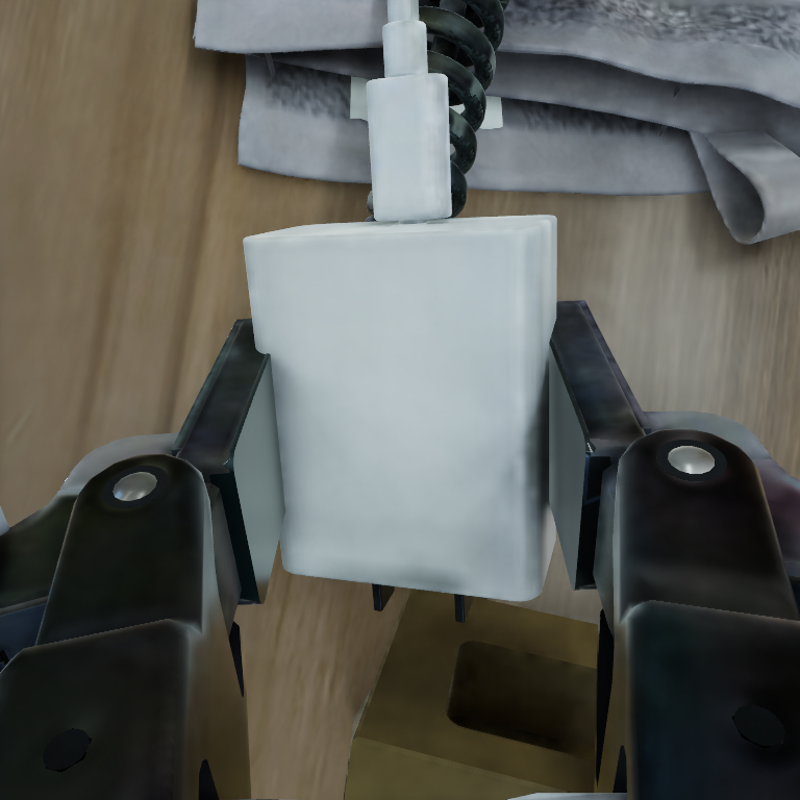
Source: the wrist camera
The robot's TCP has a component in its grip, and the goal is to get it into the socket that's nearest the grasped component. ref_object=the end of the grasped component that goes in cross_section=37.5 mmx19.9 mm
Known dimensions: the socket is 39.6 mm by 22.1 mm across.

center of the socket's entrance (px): [576, 705]
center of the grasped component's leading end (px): [423, 606]
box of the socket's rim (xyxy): [442, 636, 723, 793]
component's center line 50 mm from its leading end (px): [403, 272]
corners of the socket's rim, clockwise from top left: [460, 636], [694, 691], [723, 793], [442, 722]
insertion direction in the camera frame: [-0.13, 0.95, 0.29]
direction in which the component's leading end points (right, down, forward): [0.06, 0.95, 0.29]
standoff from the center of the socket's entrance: 14 mm
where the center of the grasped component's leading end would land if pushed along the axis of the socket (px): [411, 684]

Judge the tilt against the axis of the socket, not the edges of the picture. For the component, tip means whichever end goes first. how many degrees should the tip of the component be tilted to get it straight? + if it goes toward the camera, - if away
+3°

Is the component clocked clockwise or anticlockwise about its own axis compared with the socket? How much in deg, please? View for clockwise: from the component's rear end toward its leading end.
clockwise, 7°

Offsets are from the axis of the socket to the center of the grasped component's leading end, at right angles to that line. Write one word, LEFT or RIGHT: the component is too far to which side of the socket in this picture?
LEFT

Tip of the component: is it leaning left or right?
Right.

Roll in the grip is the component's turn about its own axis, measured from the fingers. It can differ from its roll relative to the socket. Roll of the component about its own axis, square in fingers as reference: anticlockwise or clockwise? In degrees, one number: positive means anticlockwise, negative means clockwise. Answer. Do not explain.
-17

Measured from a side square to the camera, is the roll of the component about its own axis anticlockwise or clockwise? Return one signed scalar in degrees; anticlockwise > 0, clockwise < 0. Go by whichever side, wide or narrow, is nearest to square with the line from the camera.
-18
